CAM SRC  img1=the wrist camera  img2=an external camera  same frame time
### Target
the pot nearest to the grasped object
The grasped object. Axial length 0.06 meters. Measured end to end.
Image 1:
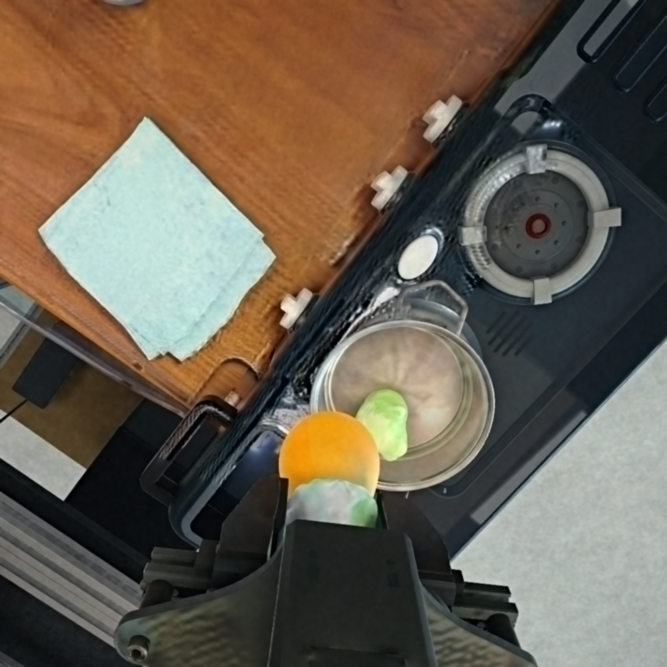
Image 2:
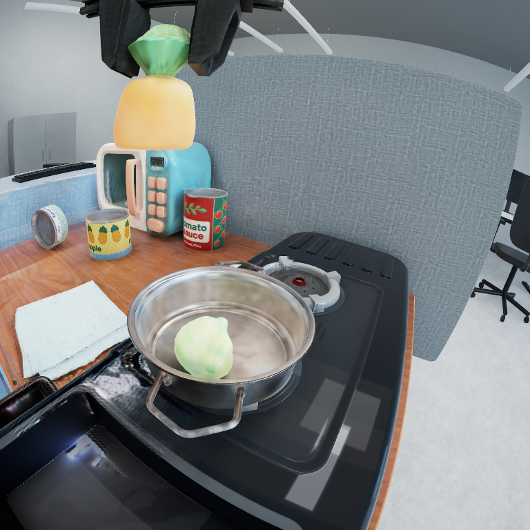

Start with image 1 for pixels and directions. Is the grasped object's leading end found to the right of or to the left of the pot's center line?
Left

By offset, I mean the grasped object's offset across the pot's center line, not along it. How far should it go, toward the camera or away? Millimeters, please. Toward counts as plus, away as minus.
-19.9 mm

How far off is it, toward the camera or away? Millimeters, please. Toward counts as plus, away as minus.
+19.9 mm

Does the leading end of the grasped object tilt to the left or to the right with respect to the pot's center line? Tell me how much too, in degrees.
1° left
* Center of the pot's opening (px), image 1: (402, 409)
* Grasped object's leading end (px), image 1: (329, 451)
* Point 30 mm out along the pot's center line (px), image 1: (408, 433)
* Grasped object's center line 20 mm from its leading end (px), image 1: (329, 477)
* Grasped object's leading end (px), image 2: (153, 147)
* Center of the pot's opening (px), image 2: (222, 309)
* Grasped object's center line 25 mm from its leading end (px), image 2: (157, 95)
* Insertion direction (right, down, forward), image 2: [-0.12, 0.89, 0.44]
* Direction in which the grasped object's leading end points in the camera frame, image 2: [-0.14, 0.88, 0.45]
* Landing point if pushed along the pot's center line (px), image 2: (156, 291)
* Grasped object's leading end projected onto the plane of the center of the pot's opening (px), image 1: (332, 382)

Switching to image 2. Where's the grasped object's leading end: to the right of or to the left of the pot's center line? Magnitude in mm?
36.0 mm left

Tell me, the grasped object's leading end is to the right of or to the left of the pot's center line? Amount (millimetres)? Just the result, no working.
36.0 mm left
